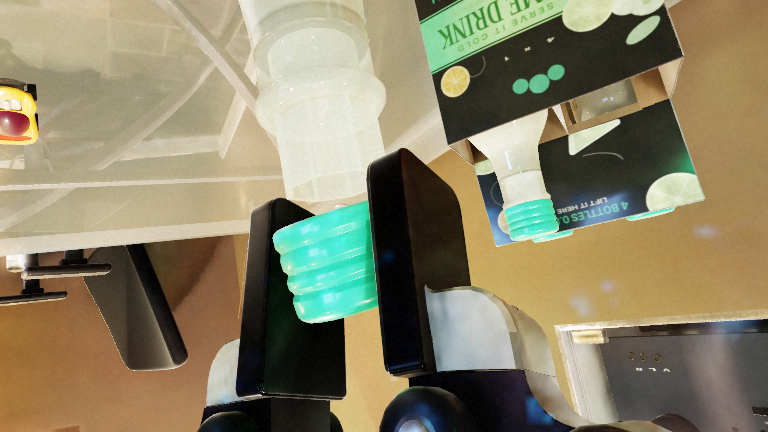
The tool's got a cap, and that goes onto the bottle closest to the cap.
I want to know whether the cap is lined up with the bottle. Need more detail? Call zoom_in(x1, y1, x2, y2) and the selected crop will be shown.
zoom_in(220, 140, 450, 370)
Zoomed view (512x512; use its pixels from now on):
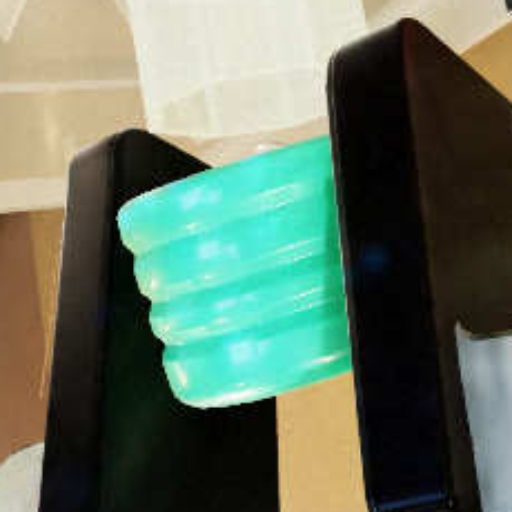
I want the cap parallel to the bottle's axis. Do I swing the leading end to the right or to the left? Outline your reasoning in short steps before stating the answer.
Leading end at (260, 162)
10 mm back along its center line: (296, 274)
If it were straight, that would be at (281, 277)
The difference has a component of 15.3 px to the right
At about 11.87 px/mm, that's 15.3 / 11.87 = 1.3 mm
Its rear end leans asin(1.3 / 10) = 7° that way, so its leading end points to the left
=> Right
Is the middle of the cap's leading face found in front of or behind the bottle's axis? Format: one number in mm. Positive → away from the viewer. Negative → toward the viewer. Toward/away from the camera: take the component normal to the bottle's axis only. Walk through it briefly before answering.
Leading end at (260, 162), bottle at (259, 104)
Gap along the axis ≈ 4.5 mm
Pushed straight on, it lands at (251, 112)
Its miss has a component of 7.1 px away from the viewer
Scale that way ≈ 3.08 px/mm
Offset = 7.1 / 3.08 = 2.3 mm
=> 2.3
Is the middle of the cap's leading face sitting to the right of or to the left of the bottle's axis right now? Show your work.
Leading end at (260, 162), bottle at (259, 104)
Gap along the axis ≈ 4.5 mm
Pushed straight on, it lands at (251, 112)
Its miss has a component of 9.4 px to the left
Scale that way ≈ 11.77 px/mm
Offset = 9.4 / 11.77 = 0.8 mm
=> Left
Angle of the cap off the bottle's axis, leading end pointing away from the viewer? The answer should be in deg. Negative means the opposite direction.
-9
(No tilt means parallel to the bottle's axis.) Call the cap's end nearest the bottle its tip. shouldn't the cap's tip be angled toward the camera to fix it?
no
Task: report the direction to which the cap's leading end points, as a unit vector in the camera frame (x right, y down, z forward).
[-0.31, -0.95, 0.02]
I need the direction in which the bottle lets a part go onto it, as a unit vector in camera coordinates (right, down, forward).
[-0.19, -0.96, 0.19]
